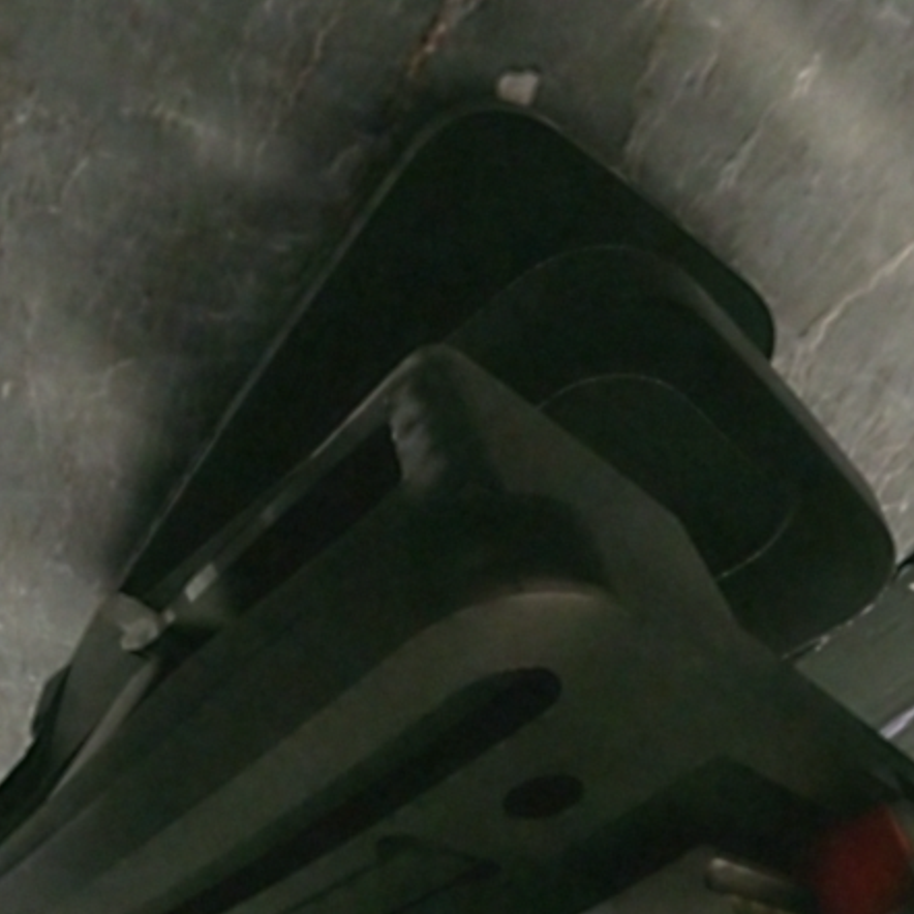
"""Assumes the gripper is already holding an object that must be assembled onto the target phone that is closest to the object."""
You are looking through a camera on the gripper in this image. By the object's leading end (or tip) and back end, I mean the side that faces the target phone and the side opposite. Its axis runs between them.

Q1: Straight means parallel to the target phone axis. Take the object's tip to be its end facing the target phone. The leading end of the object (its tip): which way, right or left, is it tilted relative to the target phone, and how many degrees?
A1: Right, 3°
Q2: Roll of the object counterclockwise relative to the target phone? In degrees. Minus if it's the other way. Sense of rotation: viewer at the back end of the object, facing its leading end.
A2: -7
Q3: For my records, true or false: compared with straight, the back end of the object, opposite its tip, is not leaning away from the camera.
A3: False
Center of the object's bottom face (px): x=396, y=641
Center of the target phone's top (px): x=397, y=526
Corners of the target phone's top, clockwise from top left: x=478, y=87, x=802, y=343, x=346, y=766, x=84, y=655
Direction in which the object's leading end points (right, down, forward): [0.09, -0.68, 0.72]
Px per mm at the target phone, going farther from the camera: 4.0
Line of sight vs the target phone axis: 41°
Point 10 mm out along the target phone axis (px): x=398, y=562
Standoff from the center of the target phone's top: 29.0 mm
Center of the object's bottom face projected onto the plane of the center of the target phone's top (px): x=395, y=529
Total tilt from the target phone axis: 9°
